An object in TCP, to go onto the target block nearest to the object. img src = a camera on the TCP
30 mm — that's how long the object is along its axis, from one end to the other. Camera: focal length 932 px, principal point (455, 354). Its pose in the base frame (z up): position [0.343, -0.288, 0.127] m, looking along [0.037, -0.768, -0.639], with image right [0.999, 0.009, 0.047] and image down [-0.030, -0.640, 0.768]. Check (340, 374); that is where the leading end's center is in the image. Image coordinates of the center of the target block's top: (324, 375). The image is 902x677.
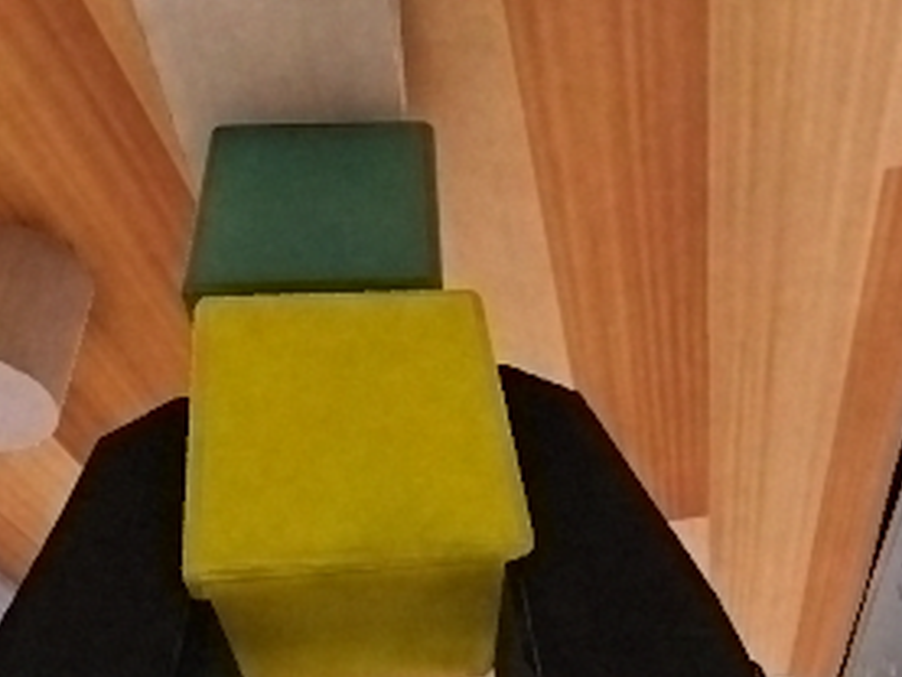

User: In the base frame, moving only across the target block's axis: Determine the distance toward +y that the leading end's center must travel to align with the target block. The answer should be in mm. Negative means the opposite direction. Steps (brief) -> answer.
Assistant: Move to the right ≈ -1.9 mm, along [0.99, -0.12, 0.00]
Move further from the camera ≈ 4.3 mm, along [-0.12, -0.99, 0.00]
y: -1.9 × -0.12 + 4.3 × -0.99 = -4.0 mm
So: -4.0
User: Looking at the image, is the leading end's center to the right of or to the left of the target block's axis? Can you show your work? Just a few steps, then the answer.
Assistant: Leading end at (340, 374), target block at (324, 375)
Gap along the axis ≈ 3.2 mm
Pushed straight on, it lands at (341, 352)
Its miss has a component of 16.3 px to the right
Scale that way ≈ 8.77 px/mm
Offset = 16.3 / 8.77 = 1.9 mm
So: right
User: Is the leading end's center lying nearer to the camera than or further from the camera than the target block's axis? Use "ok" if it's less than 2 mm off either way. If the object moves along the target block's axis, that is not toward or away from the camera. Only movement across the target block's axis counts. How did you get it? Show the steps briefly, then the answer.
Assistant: Leading end at (340, 374), target block at (324, 375)
Gap along the axis ≈ 3.2 mm
Pushed straight on, it lands at (341, 352)
Its miss has a component of 23.7 px nearer to the camera
Scale that way ≈ 5.49 px/mm
Offset = 23.7 / 5.49 = 4.3 mm
So: nearer
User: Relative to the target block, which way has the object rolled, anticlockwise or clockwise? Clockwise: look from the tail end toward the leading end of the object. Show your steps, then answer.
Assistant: Across its leading end, its midline runs from (207, 380) to (467, 369)
Matched to the target block, that would run from (209, 388) to (468, 361)
So it's rolled about 5° clockwise
So: clockwise
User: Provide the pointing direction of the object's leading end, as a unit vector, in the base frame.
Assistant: [-0.09, 0.00, -1.00]
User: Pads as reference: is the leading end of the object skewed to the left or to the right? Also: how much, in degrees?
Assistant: 0 degrees
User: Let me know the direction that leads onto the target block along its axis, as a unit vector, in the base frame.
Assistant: [0.00, 0.00, -1.00]
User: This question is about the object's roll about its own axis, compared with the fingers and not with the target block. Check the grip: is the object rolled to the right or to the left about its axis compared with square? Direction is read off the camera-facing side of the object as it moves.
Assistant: right
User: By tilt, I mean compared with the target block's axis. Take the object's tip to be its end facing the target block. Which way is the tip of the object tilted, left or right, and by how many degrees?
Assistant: Left, 5 degrees
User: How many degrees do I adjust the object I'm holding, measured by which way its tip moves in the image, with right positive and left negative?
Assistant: 5°
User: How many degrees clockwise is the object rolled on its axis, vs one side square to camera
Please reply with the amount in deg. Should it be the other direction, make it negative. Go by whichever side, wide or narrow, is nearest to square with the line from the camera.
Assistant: 3
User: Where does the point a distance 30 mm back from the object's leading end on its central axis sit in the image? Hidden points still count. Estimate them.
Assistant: (360, 631)
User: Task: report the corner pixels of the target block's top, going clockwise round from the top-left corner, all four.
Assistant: (175, 294), (444, 287), (444, 440), (224, 448)
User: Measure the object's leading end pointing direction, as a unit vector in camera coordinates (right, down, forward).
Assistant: [-0.14, -0.76, 0.63]
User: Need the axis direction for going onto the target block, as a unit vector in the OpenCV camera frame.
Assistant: [-0.05, -0.77, 0.64]
